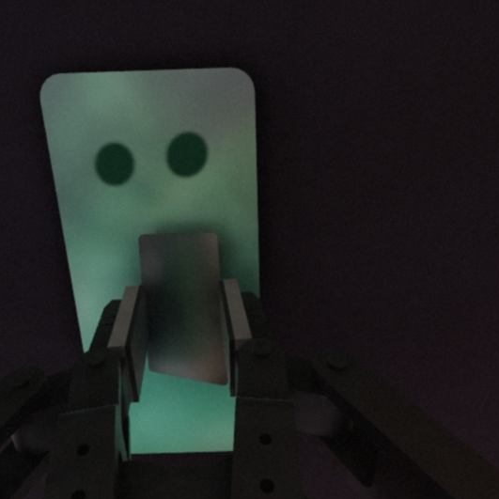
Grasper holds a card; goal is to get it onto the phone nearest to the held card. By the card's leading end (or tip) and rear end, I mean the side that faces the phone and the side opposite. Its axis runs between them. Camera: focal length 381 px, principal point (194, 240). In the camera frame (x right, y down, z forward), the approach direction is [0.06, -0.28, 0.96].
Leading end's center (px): (184, 307)
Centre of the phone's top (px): (165, 287)
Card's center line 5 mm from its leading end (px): (183, 310)
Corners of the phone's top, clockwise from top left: (34, 75), (254, 55), (265, 452), (101, 453)
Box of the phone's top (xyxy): [34, 55, 265, 453]
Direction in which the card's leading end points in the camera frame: [0.01, -0.05, 1.00]
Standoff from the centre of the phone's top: 16 mm
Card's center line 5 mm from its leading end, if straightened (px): (183, 313)
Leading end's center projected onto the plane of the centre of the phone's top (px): (187, 291)
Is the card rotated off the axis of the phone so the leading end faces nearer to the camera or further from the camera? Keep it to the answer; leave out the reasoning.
Further
